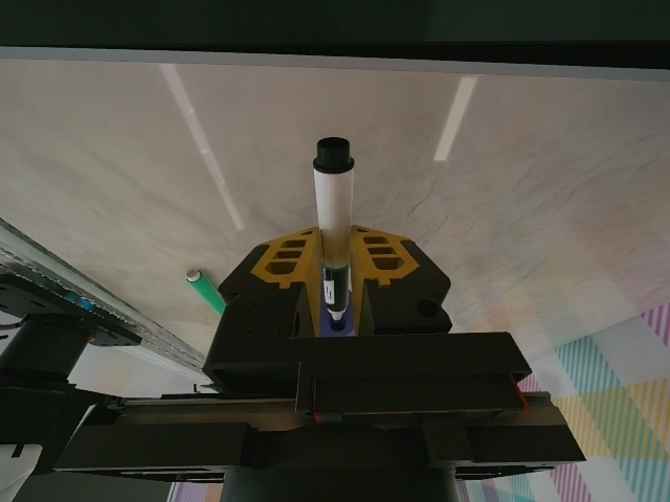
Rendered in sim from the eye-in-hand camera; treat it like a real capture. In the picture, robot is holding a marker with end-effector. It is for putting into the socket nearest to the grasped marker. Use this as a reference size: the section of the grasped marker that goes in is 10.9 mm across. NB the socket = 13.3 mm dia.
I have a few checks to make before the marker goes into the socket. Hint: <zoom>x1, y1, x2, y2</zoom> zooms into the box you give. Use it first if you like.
<zoom>290, 260, 400, 370</zoom>
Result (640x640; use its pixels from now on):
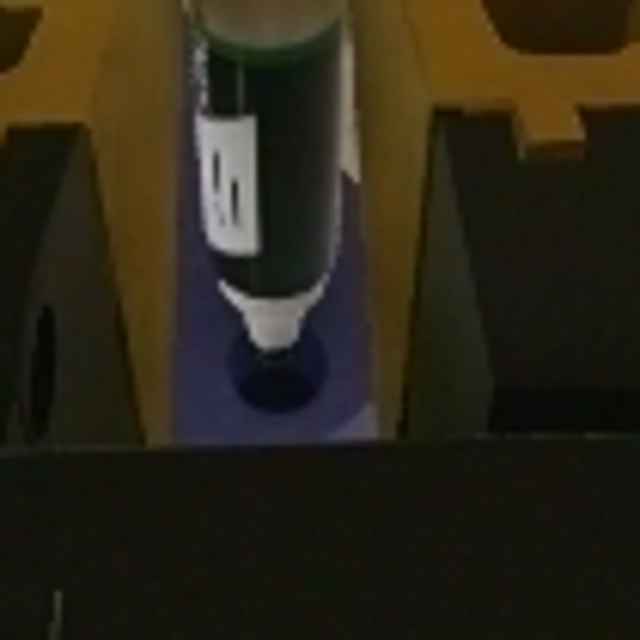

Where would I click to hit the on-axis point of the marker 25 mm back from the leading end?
x=272, y=250

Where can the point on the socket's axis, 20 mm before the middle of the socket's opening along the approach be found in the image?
x=279, y=300

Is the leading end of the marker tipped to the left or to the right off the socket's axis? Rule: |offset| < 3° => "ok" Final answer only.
ok

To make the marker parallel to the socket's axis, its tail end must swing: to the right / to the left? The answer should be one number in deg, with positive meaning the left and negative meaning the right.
-1.3

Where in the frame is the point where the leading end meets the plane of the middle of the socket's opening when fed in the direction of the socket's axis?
x=275, y=361

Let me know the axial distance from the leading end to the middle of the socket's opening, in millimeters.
1

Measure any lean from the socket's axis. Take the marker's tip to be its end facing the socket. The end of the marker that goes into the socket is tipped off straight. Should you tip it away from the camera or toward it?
away

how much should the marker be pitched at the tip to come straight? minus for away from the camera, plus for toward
-8.4°

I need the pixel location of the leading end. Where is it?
x=275, y=358

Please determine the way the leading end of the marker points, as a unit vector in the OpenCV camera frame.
[0.02, 0.72, 0.69]

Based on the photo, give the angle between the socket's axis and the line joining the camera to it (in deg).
21.3

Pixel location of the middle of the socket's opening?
x=277, y=363

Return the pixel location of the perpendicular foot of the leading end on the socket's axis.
x=277, y=360

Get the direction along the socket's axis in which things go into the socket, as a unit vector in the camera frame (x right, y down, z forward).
[0.00, 0.61, 0.79]
